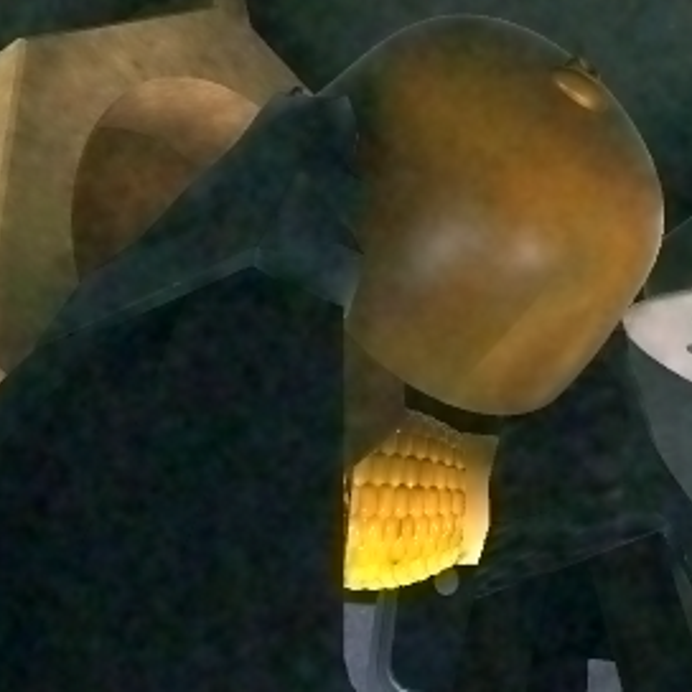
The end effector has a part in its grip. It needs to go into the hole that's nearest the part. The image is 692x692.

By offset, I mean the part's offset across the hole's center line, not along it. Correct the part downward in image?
No
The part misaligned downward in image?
Yes
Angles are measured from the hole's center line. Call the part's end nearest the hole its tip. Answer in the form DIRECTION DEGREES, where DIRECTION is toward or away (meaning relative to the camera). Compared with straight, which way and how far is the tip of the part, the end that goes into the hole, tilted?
toward 2.7
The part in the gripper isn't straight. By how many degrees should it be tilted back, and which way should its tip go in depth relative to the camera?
2.7°, tip away from the camera
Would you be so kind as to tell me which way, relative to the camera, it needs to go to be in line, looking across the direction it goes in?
Away from the camera
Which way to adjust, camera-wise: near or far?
Far.
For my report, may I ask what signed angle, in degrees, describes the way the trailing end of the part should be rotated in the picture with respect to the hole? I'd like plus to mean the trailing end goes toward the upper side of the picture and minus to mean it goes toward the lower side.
-17.2°
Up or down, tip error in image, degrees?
Down 17.2°
